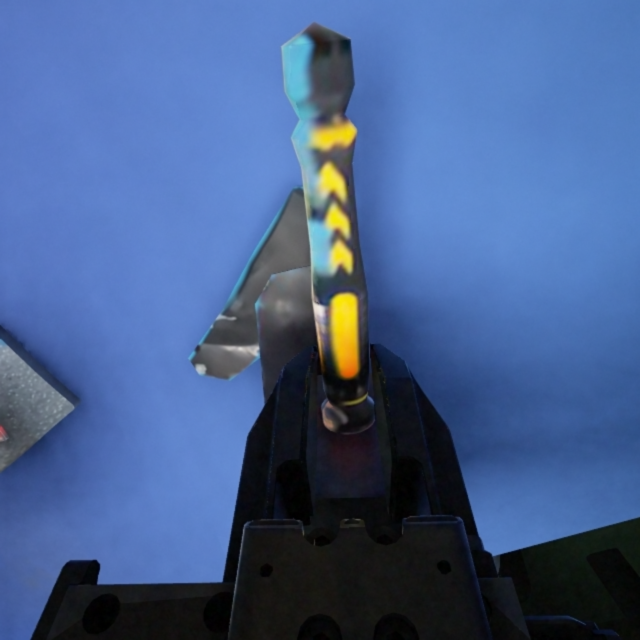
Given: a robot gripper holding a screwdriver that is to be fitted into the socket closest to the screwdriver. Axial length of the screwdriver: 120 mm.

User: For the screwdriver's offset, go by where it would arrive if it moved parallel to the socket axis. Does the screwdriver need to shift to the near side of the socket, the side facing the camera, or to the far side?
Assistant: far
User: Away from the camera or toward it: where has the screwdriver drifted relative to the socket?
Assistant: Toward it
